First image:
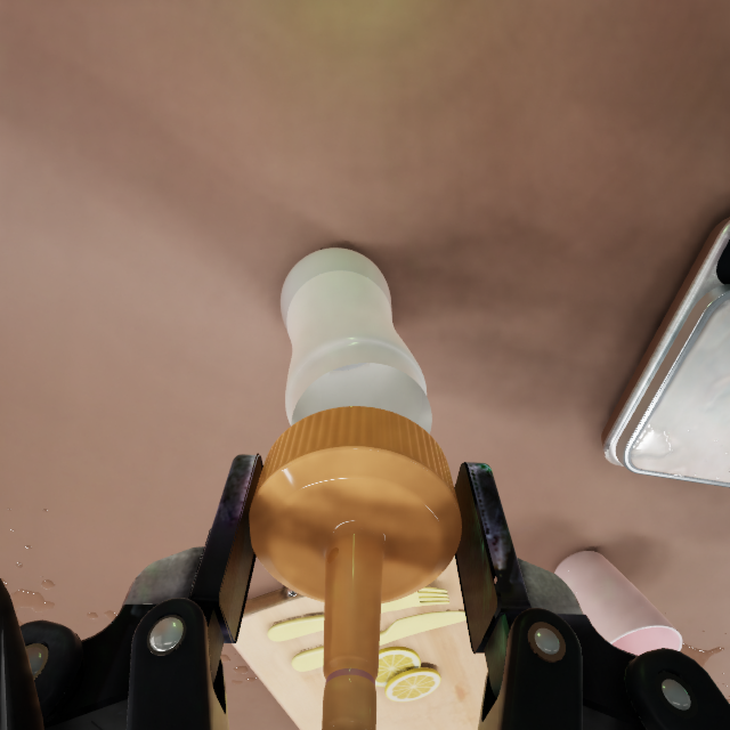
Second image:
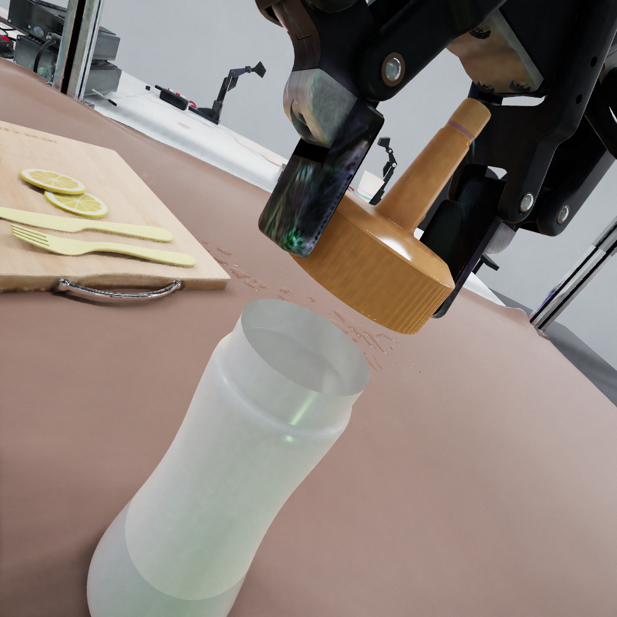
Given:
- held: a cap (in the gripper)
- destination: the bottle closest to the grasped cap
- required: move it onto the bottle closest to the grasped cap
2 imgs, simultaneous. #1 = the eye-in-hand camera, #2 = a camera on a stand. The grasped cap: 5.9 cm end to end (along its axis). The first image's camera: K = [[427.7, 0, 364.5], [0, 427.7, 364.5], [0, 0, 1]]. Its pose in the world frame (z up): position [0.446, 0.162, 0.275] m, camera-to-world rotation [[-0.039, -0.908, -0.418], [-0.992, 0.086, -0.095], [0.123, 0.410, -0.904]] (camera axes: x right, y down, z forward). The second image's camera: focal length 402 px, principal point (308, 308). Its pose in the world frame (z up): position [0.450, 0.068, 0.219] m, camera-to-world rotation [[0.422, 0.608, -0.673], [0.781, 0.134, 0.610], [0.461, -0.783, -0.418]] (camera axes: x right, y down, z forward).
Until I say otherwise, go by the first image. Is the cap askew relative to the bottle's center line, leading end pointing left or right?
Right

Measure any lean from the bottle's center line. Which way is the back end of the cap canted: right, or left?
It's canted left.

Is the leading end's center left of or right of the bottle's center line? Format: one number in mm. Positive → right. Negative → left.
-5

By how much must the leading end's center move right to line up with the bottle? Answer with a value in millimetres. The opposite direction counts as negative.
+5

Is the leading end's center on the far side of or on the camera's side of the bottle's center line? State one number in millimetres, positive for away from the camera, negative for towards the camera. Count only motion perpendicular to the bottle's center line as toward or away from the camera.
+3
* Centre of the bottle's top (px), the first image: (358, 407)
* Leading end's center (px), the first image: (356, 486)
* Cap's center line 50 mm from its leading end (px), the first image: (350, 677)
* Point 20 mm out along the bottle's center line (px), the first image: (365, 438)
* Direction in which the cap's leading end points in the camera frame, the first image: [0.00, -0.42, 0.91]
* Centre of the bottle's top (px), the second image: (289, 371)
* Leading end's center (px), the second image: (350, 279)
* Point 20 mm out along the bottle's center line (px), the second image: (317, 327)
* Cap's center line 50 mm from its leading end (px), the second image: (456, 136)
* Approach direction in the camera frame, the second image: [-0.46, 0.78, 0.42]
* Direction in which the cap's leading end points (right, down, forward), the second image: [-0.55, 0.76, 0.33]
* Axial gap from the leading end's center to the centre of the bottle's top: 38 mm
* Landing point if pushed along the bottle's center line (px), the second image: (296, 364)
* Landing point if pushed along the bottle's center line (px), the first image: (345, 417)

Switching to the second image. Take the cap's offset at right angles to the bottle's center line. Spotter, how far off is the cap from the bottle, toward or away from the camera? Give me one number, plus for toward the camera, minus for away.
-6 mm

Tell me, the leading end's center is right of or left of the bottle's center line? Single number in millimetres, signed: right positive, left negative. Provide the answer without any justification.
+1
